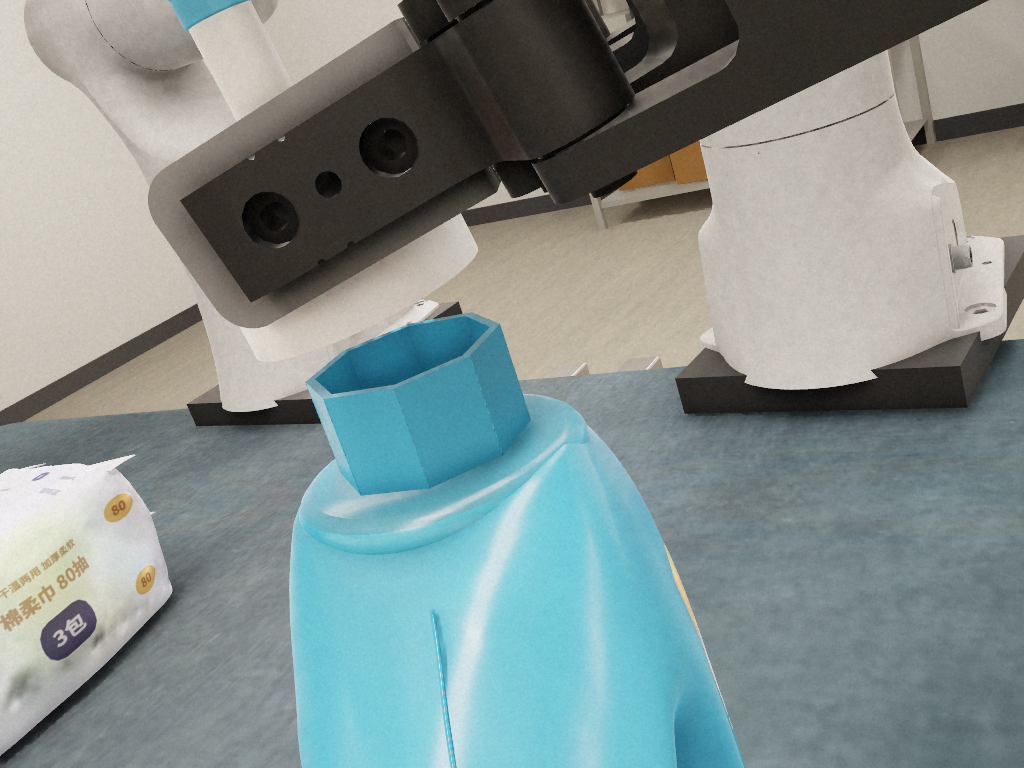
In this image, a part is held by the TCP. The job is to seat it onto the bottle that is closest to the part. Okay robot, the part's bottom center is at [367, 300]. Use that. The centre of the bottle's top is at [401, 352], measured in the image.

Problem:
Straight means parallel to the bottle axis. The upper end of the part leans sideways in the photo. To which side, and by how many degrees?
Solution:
Left, 7.0°

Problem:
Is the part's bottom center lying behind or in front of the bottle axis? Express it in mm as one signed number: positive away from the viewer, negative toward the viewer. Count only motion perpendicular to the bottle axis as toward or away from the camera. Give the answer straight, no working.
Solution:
1

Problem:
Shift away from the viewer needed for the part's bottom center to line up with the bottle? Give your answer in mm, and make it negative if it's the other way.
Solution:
-1

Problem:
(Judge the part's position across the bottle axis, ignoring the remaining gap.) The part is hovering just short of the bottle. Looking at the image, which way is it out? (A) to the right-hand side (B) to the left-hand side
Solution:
B

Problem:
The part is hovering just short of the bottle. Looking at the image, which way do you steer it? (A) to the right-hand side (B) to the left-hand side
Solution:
A

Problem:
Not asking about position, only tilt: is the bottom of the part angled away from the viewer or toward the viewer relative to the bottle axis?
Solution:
Toward

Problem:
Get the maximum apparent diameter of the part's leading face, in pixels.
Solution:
247 px

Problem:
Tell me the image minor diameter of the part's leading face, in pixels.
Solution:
46 px

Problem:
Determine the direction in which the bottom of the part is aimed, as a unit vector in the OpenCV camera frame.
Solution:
[0.41, 0.86, 0.31]

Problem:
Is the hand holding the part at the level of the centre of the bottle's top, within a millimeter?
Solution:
No

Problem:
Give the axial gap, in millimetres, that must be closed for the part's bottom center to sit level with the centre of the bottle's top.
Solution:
9 mm

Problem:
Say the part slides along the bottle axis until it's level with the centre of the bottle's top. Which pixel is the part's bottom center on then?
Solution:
[387, 356]

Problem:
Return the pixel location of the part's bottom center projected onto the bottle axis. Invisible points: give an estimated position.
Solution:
[381, 296]

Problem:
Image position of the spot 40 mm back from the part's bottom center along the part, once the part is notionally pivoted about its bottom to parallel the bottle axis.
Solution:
[264, 22]
